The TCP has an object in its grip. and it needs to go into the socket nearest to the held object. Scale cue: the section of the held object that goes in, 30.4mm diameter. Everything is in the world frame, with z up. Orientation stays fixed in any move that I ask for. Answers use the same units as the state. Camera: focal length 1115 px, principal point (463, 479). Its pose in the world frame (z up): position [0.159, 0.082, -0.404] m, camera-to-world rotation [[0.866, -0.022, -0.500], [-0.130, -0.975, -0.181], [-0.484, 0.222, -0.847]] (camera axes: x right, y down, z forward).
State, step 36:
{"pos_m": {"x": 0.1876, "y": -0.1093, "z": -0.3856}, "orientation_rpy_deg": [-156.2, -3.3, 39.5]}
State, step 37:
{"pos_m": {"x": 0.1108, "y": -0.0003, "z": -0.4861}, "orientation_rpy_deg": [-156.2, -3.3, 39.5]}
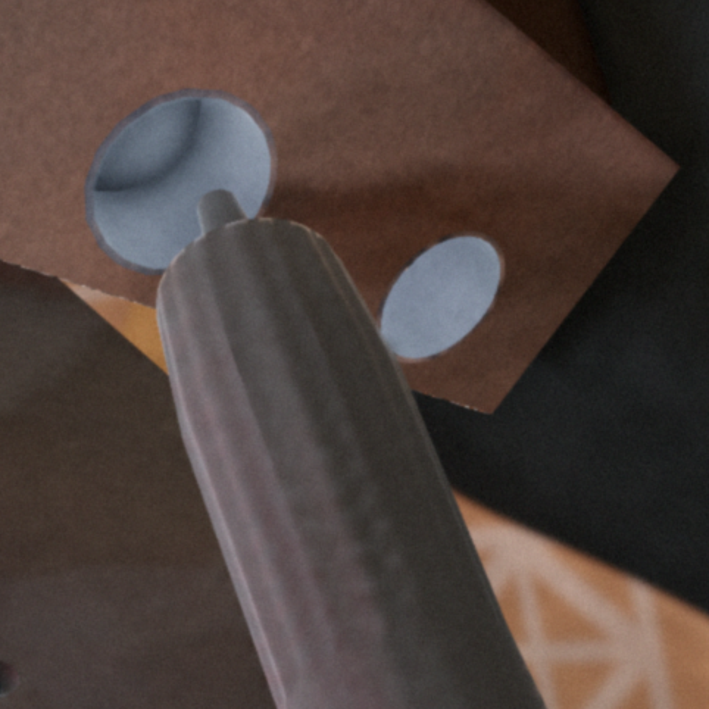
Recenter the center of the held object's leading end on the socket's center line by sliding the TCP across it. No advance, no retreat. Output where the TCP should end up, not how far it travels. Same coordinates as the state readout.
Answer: {"x": 0.1100, "y": 0.0005, "z": -0.4826}

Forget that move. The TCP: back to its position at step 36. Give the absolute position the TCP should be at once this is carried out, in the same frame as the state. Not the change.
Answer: {"x": 0.1876, "y": -0.1093, "z": -0.3856}

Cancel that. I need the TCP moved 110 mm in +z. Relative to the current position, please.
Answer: {"x": 0.0000, "y": 0.0000, "z": 0.1100}
